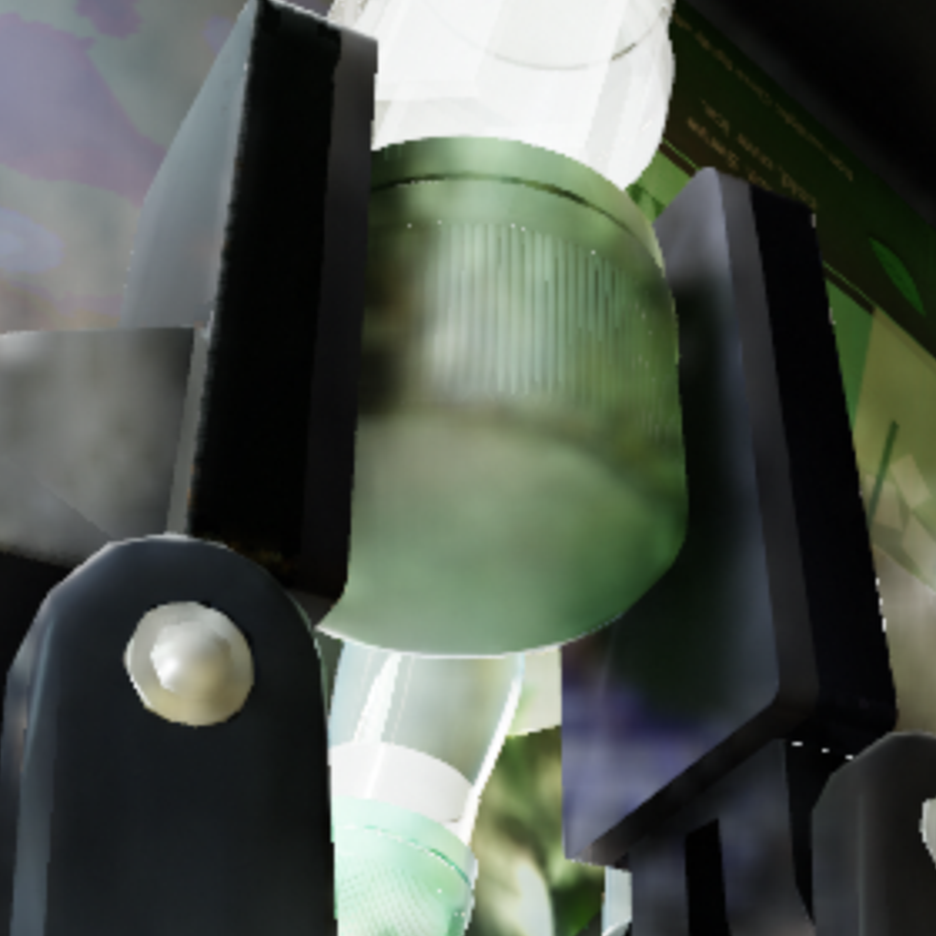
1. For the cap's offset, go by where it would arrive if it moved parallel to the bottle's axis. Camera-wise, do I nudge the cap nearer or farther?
nearer
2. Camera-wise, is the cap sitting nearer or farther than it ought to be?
farther
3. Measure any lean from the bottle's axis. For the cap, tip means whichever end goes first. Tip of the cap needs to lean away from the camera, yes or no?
No
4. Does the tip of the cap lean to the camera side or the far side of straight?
It leans to the far side, by 4°.
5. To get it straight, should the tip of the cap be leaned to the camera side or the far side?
Lean it 4° to the camera side.
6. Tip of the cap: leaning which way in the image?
Left
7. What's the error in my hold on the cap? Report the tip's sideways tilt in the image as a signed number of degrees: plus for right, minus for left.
-13°
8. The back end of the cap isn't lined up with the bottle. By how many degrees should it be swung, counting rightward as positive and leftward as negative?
-13°
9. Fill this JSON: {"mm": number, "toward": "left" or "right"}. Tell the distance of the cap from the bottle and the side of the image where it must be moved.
{"mm": 2.4, "toward": "left"}
